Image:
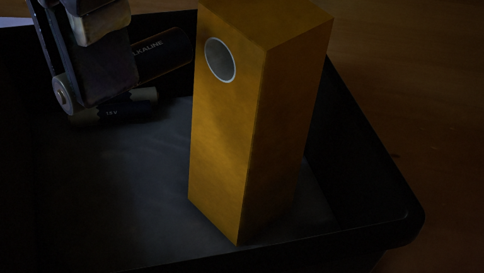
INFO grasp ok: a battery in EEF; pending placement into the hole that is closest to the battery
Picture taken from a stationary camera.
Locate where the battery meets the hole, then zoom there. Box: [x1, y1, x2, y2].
[140, 0, 270, 130]
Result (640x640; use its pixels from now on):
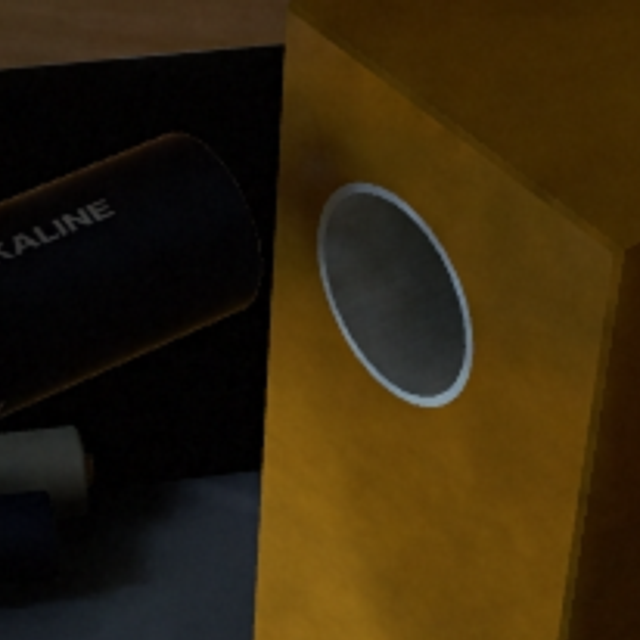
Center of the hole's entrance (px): (393, 296)
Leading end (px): (209, 220)
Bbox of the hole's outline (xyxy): [323, 192, 465, 397]
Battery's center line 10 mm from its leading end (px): (98, 267)
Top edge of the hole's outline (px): (347, 195)
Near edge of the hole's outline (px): (449, 272)
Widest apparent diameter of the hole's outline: 220 px
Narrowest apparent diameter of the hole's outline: 117 px
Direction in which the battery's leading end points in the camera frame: [0.78, -0.42, 0.47]
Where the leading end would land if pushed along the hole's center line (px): (304, 177)
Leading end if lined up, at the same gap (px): (299, 340)
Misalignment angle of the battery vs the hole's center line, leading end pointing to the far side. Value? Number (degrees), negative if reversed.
-3
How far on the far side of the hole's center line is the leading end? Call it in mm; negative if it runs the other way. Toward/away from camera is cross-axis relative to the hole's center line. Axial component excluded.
4.5
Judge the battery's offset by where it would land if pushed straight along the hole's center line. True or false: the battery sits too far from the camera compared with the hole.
True
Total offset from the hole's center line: 11.8 mm
